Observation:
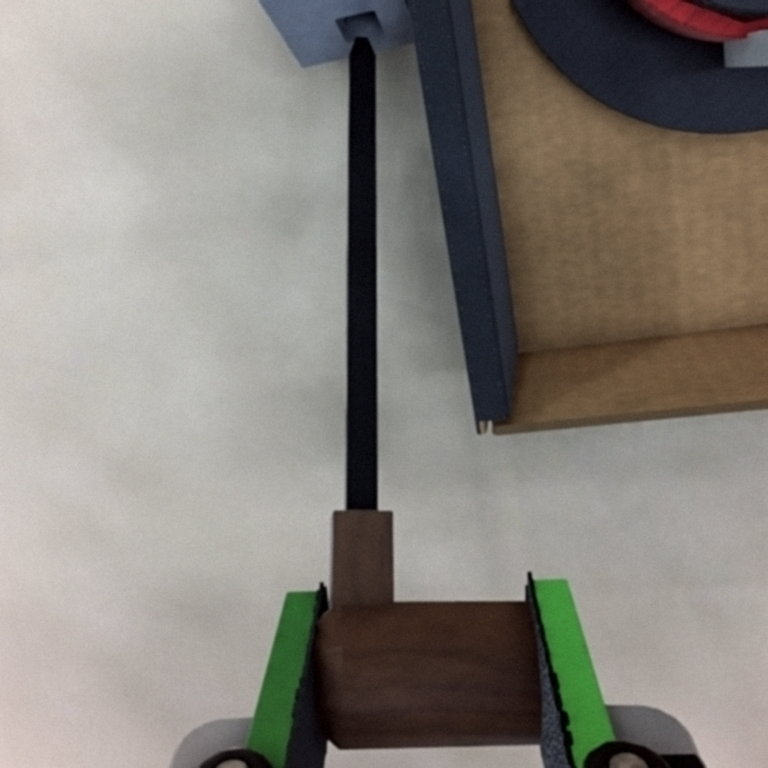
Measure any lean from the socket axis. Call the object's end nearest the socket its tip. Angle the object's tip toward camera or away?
toward
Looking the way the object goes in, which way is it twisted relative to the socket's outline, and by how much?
Clockwise, 21°
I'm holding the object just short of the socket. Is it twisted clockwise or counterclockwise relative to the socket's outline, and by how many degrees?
Clockwise, 21 degrees.
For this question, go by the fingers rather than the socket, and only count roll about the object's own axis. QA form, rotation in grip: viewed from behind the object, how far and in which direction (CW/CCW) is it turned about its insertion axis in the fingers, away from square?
10° CW
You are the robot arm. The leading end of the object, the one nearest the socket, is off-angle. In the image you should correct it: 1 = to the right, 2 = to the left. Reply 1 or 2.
2
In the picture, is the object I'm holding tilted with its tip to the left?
No
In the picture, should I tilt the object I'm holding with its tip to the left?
Yes
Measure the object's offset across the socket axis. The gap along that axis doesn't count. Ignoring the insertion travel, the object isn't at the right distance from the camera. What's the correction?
Bring it closer to the camera.
